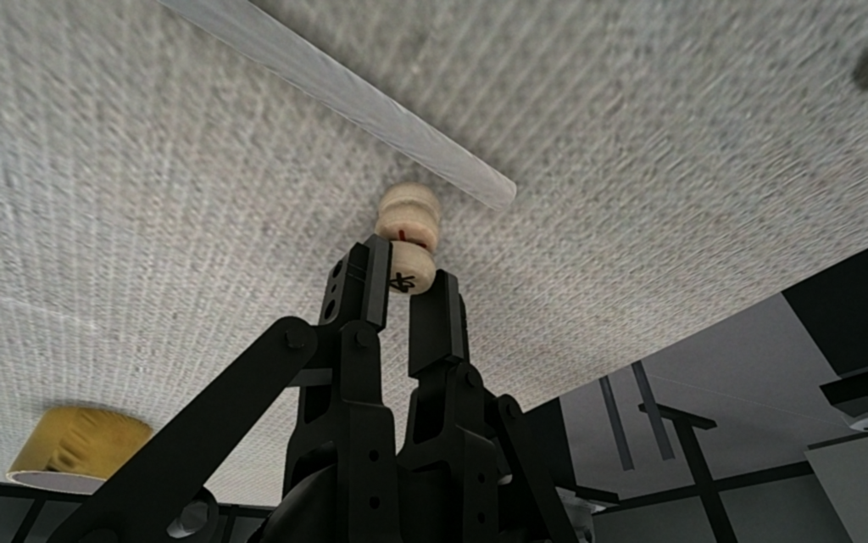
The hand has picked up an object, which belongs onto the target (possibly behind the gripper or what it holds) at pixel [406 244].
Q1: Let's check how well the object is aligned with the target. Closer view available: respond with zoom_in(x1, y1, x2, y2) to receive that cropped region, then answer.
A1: zoom_in(340, 180, 460, 300)
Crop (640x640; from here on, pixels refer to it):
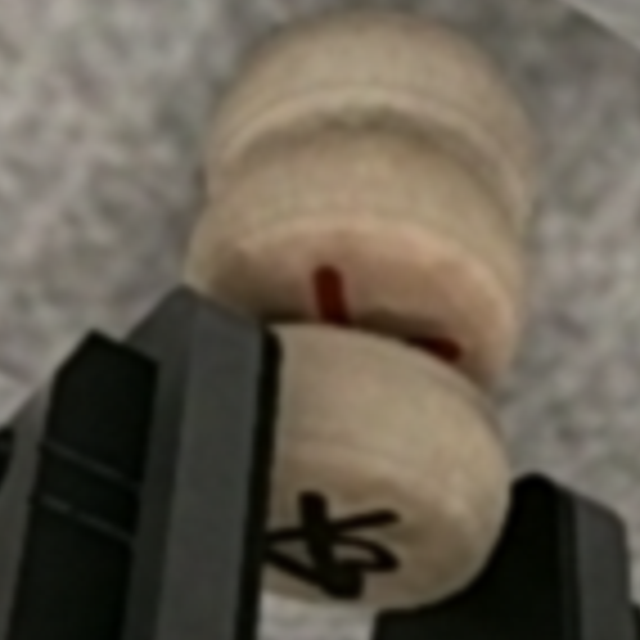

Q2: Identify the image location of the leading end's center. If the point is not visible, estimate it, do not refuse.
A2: (346,406)

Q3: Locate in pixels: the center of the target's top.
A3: (353,345)

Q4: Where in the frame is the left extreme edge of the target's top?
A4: (190,334)

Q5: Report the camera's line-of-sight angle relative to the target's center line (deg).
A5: 47°

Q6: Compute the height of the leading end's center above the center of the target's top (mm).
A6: 3.2 mm

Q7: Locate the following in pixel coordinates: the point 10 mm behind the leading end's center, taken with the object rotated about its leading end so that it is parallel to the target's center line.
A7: (339,513)

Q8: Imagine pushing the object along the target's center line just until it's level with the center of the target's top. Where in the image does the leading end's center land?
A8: (348,373)

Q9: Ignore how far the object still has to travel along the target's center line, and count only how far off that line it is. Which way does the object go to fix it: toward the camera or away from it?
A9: Toward the camera, 3.1 mm.

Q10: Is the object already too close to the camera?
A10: No

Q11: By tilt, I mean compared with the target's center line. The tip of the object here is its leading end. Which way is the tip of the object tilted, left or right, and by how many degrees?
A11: Right, 7 degrees

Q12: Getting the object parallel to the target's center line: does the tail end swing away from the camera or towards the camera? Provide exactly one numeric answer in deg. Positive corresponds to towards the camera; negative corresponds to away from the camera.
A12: 11

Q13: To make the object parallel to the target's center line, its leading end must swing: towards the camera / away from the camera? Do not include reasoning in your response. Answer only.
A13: Away
